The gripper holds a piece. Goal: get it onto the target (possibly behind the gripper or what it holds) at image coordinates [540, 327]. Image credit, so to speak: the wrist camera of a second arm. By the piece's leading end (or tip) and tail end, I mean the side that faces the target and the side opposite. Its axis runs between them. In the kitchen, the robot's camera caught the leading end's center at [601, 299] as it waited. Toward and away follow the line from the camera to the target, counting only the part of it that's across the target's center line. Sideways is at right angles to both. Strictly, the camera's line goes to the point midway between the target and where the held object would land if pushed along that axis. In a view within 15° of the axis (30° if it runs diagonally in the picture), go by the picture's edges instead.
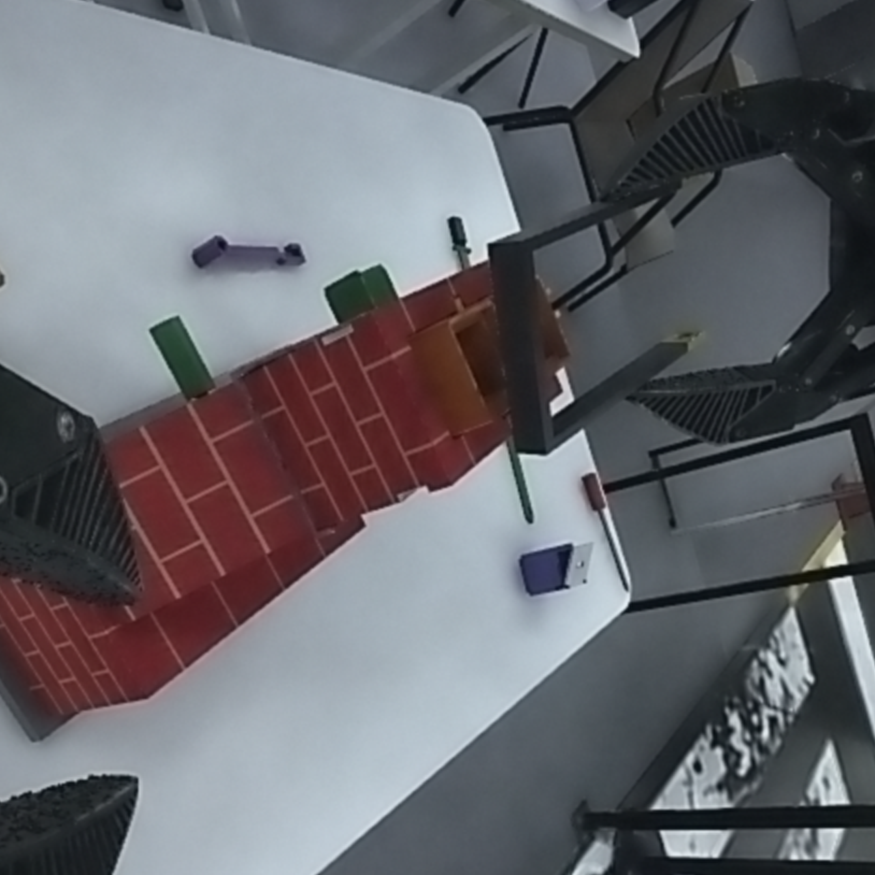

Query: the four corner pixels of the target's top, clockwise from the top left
[500, 291], [539, 271], [575, 359], [540, 386]

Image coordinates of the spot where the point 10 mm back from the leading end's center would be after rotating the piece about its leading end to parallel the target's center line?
[623, 290]

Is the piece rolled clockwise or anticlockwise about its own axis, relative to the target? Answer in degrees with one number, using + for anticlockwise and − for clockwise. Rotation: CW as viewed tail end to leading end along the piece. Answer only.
0

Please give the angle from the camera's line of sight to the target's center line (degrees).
65

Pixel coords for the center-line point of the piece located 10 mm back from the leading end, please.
[623, 298]

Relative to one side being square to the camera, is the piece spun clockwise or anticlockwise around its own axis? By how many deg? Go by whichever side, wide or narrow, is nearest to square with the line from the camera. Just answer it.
13° anticlockwise

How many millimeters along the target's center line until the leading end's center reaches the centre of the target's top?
31 mm

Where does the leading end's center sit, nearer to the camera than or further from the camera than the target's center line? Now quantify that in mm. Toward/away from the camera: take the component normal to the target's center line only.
1 mm nearer

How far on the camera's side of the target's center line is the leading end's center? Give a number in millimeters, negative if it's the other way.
1

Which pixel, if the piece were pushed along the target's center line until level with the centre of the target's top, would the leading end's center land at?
[539, 326]

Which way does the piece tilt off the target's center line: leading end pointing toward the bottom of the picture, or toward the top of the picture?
Up

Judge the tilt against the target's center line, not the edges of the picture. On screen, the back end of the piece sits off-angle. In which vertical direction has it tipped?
Down

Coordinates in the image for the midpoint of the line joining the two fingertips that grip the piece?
[568, 308]

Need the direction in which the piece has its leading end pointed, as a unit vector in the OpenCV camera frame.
[-0.78, -0.16, 0.60]
